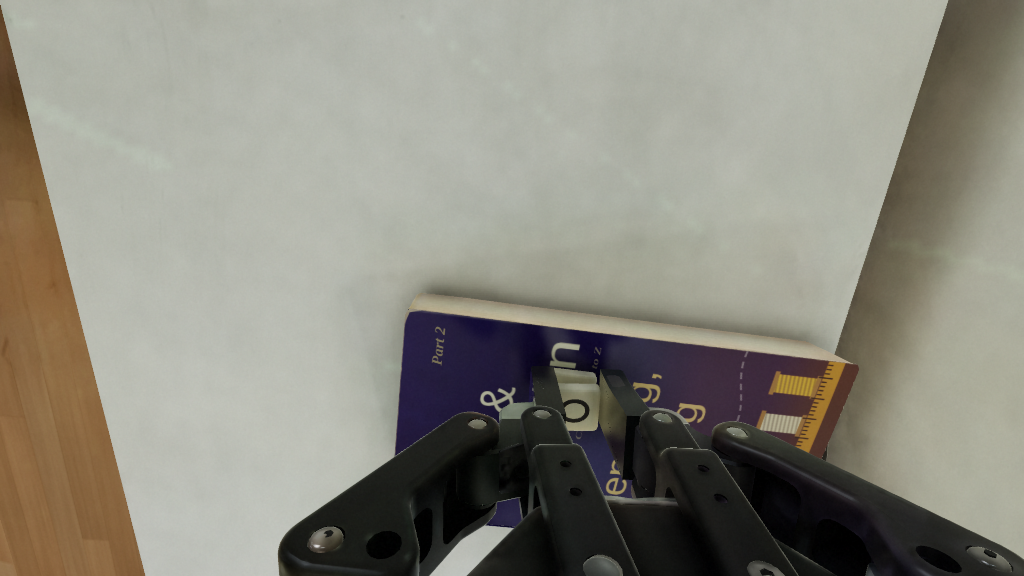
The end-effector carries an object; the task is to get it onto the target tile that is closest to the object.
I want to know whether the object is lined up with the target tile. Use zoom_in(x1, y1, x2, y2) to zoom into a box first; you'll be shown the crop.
zoom_in(530, 340, 630, 440)
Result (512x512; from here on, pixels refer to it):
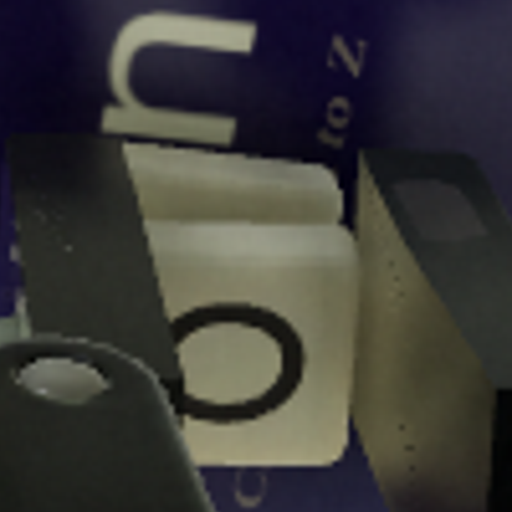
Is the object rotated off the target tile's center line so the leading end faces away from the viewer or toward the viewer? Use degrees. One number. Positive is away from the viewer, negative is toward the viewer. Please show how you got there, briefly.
If it were straight, the object would be seen about 34° from end-on
It's seen about 36° from end-on
Its tail end leans 36 - 34 = 2° away from the viewer, so its leading end points toward the viewer
So: -2
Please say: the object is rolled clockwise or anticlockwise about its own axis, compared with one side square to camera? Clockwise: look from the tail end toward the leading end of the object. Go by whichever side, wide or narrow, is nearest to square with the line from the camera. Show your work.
Across its leading end, its midline runs from x=94, y=328 to x=345, y=330
Square to the camera, that would run from x=97, y=353 to x=344, y=304
So it's rolled about 14° clockwise
So: Clockwise
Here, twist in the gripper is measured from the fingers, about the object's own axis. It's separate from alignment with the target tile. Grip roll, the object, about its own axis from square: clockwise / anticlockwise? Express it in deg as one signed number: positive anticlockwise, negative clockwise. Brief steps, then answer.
Across its leading end, its midline runs from x=94, y=328 to x=345, y=330
Square in the fingers, that would run from x=94, y=324 to x=345, y=334
So it's rolled about 2° anticlockwise
So: 2
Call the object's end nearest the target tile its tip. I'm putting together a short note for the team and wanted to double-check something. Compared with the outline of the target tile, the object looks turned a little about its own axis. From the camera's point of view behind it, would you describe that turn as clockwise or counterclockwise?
Counterclockwise
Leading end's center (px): x=220, y=329
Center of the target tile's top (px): x=207, y=285
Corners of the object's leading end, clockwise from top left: x=99, y=219, x=355, y=222, x=335, y=434, x=89, y=432
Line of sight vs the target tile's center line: 33°
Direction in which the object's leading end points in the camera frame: [0.00, -0.35, 0.94]
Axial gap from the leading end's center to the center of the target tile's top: 6.5 mm
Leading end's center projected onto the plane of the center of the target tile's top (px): x=206, y=283
